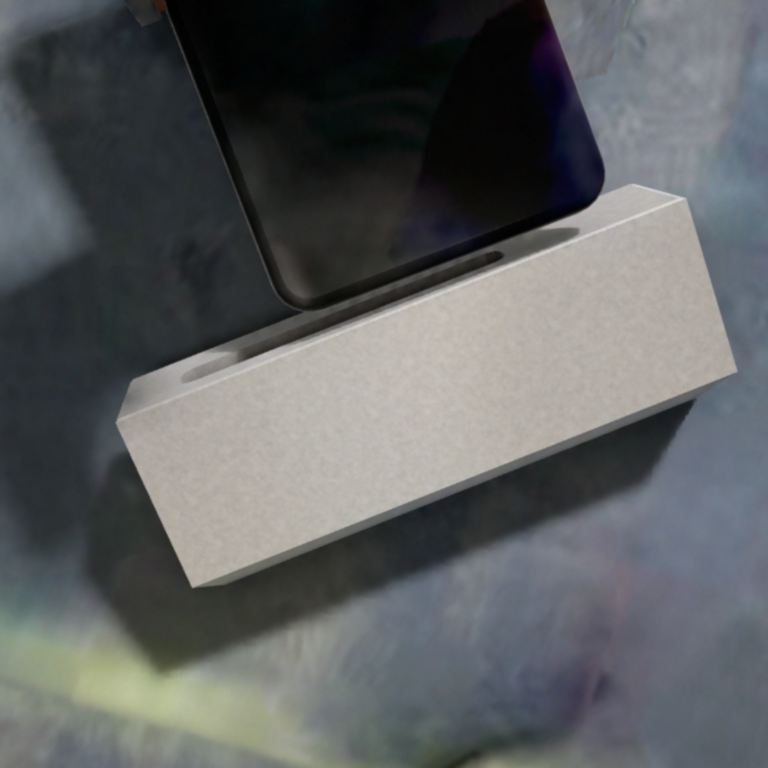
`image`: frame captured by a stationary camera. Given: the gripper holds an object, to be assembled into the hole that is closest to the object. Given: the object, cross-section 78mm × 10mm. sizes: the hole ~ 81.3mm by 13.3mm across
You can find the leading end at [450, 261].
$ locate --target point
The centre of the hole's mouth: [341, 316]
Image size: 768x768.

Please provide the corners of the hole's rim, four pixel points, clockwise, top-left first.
[181, 372], [496, 248], [508, 257], [178, 386]
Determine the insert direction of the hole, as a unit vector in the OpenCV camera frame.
[0.35, 0.90, 0.28]
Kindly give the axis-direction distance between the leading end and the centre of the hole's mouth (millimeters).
5.4 mm
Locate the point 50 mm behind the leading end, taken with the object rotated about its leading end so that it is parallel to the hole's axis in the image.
[371, 42]
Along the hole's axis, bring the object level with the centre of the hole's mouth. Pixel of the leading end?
[459, 284]
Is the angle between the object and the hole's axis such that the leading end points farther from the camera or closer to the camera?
Closer
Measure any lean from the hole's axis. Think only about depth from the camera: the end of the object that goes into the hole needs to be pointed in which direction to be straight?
Away from the camera
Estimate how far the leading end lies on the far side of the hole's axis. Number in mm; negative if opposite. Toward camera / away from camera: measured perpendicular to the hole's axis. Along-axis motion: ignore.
-12.6
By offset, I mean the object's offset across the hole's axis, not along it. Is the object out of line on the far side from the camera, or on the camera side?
On the camera side, 12.6 mm.
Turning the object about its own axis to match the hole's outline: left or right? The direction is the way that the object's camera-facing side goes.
Right
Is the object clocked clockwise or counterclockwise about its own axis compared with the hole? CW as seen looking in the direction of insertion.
Clockwise
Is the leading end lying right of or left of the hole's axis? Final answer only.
Right
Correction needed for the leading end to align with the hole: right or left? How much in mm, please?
Left, 27.7 mm
